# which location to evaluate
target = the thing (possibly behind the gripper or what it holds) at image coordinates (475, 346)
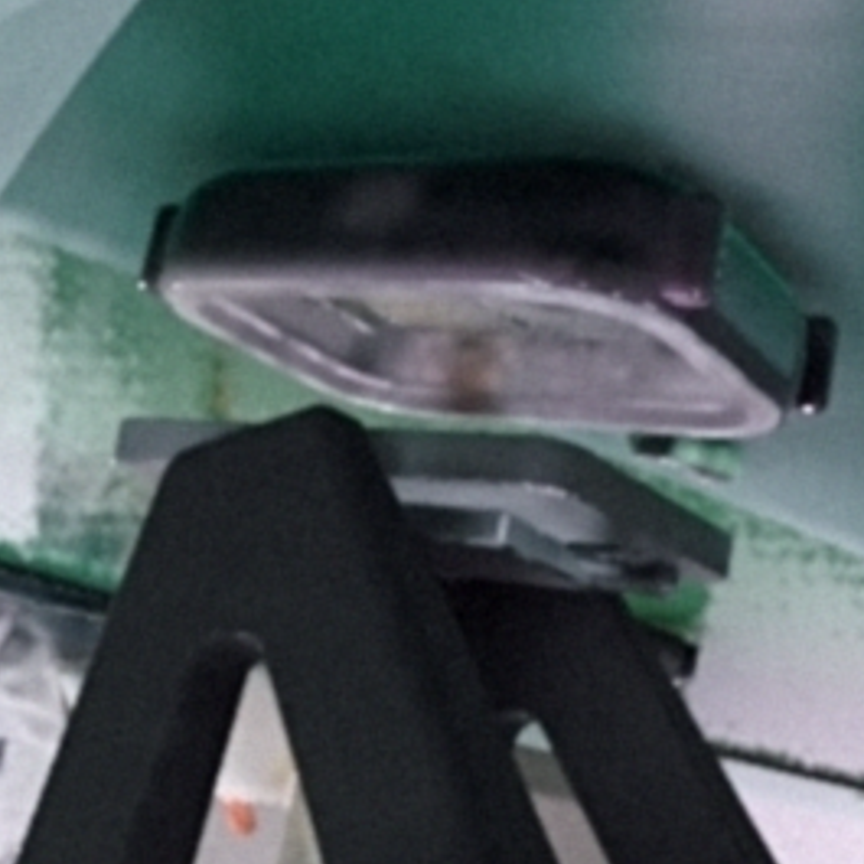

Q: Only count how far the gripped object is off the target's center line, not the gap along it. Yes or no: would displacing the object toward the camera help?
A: No
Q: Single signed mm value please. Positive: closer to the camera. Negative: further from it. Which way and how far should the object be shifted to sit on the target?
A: -4.6
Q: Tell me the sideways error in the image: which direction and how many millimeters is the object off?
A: Left, 1.4 mm
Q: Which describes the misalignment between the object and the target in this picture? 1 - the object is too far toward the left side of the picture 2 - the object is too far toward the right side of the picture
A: 1
